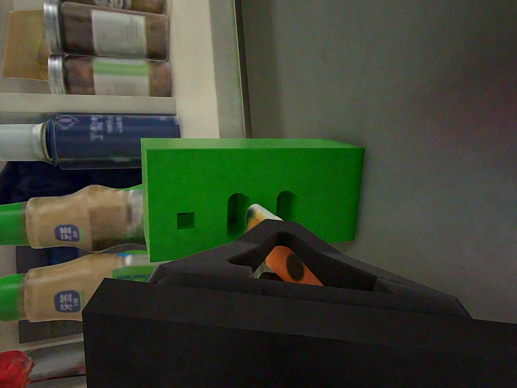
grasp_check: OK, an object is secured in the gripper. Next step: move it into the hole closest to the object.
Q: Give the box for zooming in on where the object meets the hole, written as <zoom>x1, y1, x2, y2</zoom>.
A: <zoom>210, 190, 320, 300</zoom>
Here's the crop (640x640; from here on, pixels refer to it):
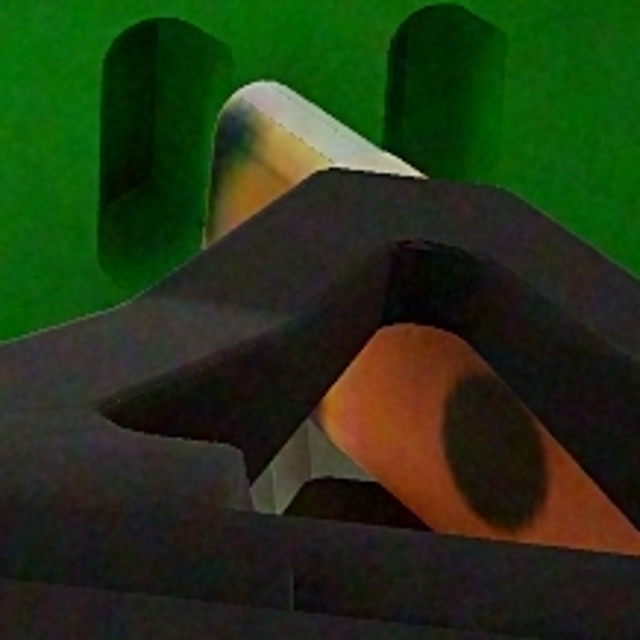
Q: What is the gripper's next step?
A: Swing the object's tail end 14° left and 8° up in the image, pivoting on its leading end. Shift the object 2.2 mm left and 0.8 mm down in the image. Then push it straight in.
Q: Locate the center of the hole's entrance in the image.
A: (165, 157)
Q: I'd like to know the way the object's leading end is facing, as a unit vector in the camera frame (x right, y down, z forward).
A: [-0.56, -0.36, 0.75]
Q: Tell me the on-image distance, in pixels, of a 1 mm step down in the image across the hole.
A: 11.0
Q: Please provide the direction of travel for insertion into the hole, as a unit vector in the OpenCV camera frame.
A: [-0.35, -0.26, 0.90]
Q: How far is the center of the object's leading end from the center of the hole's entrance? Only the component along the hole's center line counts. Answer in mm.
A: 15.2 mm
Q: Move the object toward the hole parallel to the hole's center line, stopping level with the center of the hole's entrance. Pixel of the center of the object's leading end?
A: (189, 144)
